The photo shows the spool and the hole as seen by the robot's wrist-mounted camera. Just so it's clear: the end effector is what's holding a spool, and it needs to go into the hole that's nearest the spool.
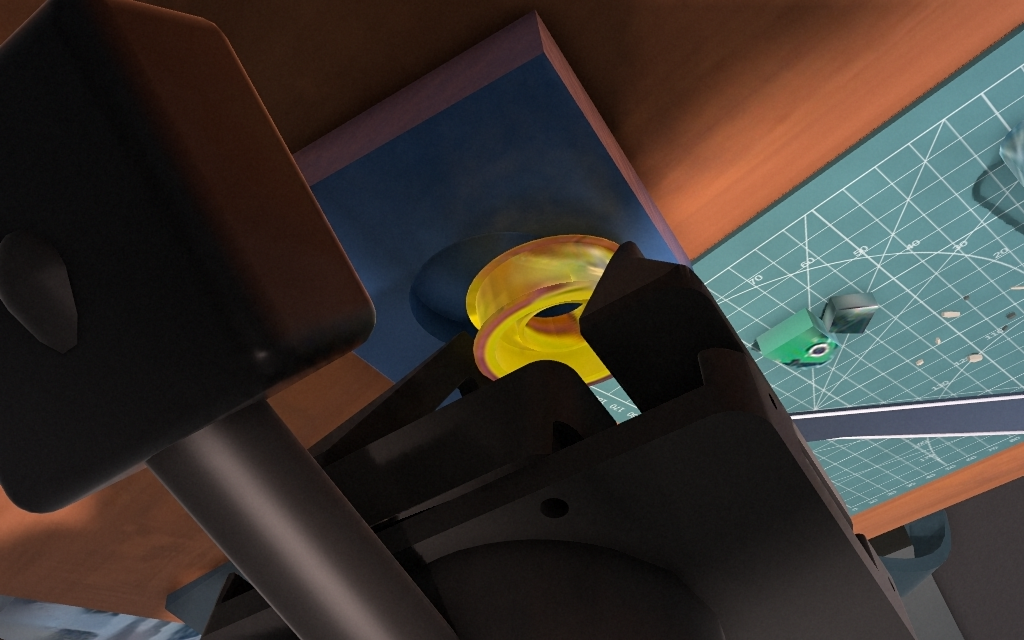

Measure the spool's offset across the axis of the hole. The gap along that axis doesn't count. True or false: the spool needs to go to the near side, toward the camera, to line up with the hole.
False
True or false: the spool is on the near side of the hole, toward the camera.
True
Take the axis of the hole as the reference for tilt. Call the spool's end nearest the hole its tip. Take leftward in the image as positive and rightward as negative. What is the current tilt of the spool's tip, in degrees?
3°
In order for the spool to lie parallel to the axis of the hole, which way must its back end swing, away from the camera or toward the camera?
Toward
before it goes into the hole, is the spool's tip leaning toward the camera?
yes
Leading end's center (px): [553, 294]
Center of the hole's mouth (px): [500, 296]
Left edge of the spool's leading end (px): [466, 310]
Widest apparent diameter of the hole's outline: 181 px
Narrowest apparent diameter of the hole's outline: 118 px
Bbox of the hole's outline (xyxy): [409, 231, 589, 351]
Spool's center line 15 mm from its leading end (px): [564, 339]
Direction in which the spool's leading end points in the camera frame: [-0.15, -0.80, 0.58]
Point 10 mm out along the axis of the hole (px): [503, 324]
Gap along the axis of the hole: 4 mm
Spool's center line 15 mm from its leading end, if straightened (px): [561, 337]
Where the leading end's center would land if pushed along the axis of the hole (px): [551, 282]
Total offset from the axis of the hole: 15 mm
